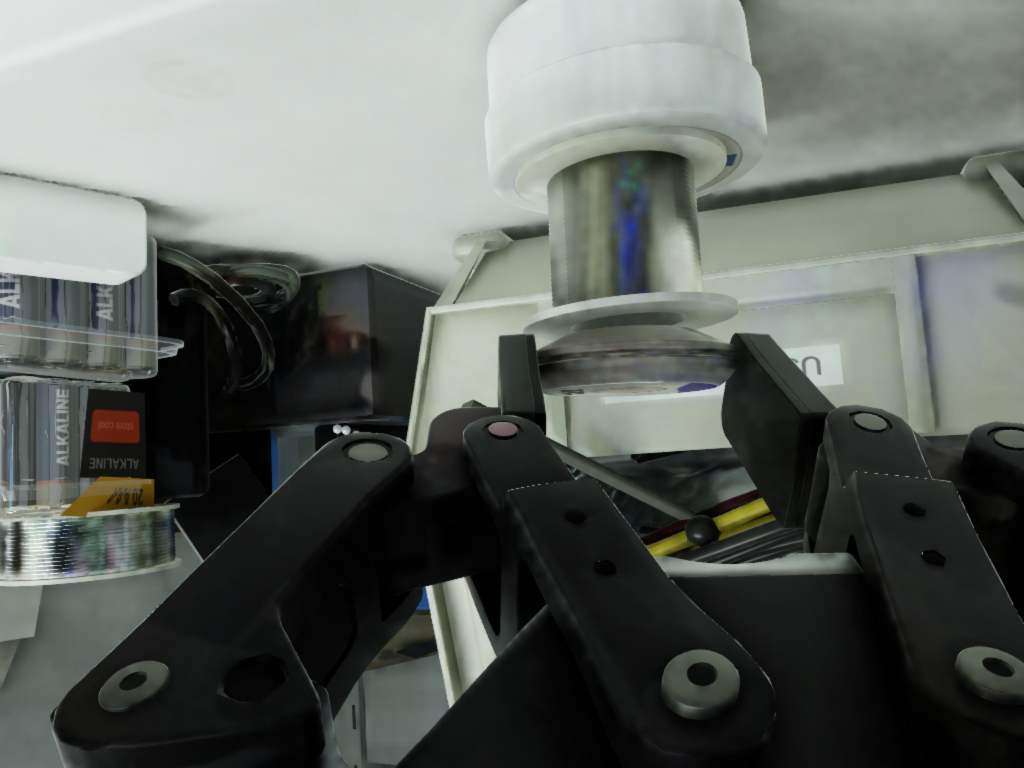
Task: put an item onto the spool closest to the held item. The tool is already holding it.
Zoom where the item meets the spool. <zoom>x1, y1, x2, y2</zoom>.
<zoom>450, 180, 800, 530</zoom>
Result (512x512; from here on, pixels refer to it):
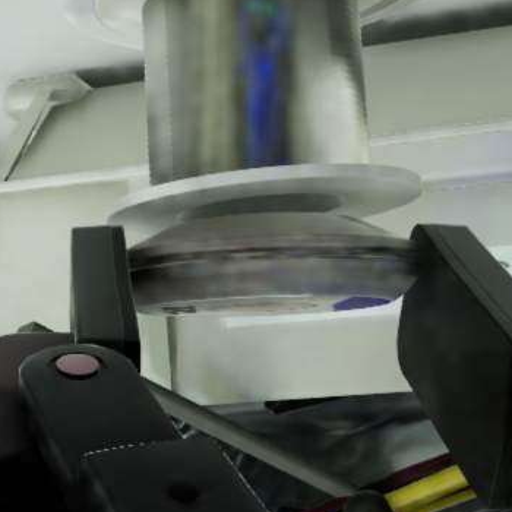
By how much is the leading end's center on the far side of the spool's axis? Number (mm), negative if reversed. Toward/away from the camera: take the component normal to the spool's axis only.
3.0
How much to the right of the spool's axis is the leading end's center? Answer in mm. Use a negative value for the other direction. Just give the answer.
0.1
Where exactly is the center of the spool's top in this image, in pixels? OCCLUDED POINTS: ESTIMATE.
(259, 211)
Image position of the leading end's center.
(261, 227)
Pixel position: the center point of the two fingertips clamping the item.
(264, 288)
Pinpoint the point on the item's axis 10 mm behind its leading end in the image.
(264, 298)
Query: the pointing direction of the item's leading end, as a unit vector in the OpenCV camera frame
[-0.03, -1.00, 0.09]
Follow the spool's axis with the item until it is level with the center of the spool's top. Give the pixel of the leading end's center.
(260, 215)
